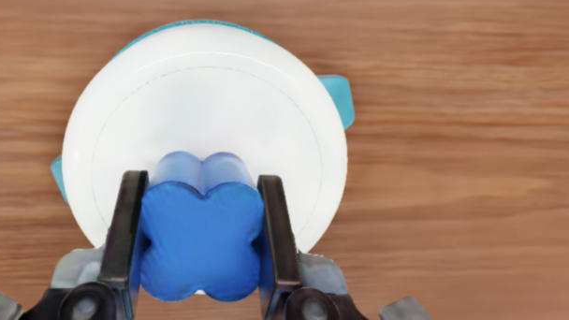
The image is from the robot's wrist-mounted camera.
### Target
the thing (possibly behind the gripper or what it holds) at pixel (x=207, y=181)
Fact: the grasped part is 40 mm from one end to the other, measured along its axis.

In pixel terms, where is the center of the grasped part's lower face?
(200, 196)
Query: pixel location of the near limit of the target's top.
(197, 42)
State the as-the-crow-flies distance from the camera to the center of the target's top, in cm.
15.0 cm
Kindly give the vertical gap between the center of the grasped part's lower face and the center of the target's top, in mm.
3.3 mm
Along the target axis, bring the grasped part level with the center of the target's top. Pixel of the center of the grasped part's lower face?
(200, 192)
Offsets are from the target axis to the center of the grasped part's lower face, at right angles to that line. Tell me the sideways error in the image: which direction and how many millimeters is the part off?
Left, 3.1 mm
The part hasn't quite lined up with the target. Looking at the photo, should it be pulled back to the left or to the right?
It should be pulled back to the right.
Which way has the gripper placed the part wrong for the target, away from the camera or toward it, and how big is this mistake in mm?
Away from the camera, 4.5 mm.
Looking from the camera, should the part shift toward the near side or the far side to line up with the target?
Near side
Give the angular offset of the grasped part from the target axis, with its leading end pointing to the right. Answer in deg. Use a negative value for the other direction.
0
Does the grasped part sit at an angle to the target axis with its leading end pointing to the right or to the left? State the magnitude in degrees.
0°
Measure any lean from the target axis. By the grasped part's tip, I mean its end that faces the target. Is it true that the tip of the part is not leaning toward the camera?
Yes
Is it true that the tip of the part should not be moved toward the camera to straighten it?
No
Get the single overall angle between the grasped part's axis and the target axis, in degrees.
9°
